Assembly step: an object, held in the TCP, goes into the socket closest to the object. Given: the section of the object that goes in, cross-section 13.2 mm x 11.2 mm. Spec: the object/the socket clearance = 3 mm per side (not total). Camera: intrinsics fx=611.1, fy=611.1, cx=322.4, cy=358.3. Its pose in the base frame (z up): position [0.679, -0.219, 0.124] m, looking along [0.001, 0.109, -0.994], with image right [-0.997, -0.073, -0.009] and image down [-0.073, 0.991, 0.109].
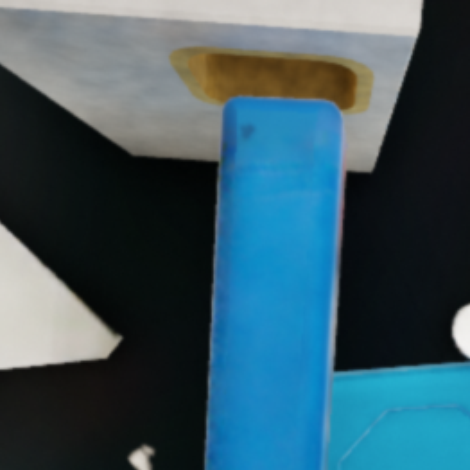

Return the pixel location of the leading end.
(286, 110)
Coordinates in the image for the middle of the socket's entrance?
(276, 84)
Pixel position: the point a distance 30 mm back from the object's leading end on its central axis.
(272, 380)
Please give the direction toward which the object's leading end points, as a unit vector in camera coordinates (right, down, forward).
[0.05, -1.00, 0.05]
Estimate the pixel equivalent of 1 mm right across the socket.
8.5
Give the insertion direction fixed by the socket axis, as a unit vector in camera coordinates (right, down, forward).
[0.07, -0.99, -0.11]
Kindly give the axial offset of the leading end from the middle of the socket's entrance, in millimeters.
4 mm
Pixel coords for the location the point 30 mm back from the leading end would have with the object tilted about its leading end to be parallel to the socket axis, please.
(269, 377)
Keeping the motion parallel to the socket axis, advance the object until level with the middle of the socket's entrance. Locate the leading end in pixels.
(289, 70)
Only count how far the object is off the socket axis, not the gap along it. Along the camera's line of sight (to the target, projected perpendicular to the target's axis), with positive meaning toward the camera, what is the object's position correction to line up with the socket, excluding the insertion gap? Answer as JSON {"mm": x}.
{"mm": -5}
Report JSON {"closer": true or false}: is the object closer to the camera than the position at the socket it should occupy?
{"closer": true}
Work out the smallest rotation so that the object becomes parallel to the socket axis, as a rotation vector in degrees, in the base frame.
[-9, 0, -1]
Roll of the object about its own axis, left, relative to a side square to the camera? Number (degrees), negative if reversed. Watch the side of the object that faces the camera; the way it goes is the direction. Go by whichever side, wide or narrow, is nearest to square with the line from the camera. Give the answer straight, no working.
+11
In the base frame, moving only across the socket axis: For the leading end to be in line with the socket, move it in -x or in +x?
+x
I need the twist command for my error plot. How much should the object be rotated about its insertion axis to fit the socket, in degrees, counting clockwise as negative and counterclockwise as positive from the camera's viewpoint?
-6°
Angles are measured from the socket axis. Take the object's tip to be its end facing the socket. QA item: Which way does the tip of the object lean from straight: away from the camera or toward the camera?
The tip leans 9° away from the camera.
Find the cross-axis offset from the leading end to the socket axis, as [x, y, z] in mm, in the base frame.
[1.9, 0.0, -5.0]
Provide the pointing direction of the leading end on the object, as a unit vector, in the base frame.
[0.02, -0.99, -0.16]
